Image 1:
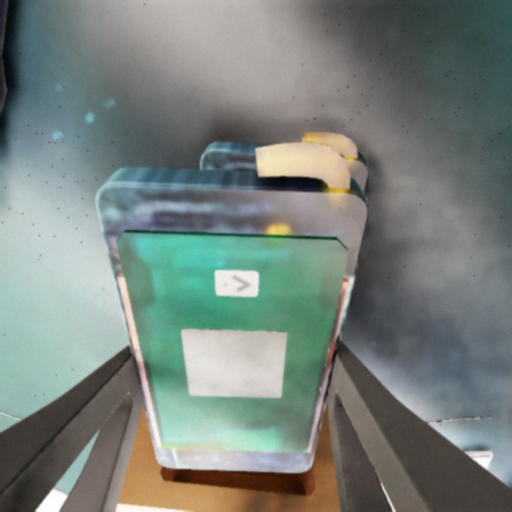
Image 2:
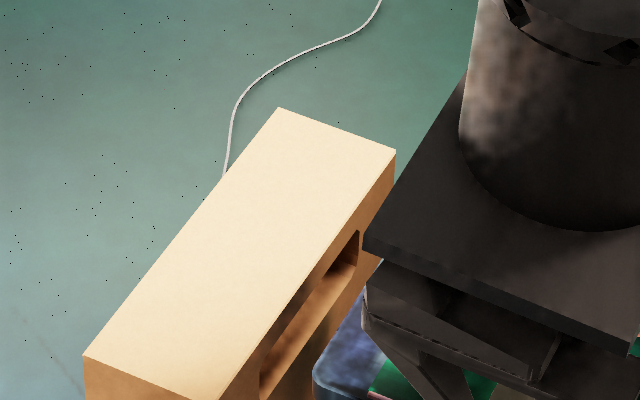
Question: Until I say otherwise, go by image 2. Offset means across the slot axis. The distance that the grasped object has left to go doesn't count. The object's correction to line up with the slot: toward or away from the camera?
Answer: Away
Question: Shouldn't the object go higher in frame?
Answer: No
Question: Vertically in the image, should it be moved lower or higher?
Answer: Lower
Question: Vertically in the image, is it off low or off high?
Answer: High
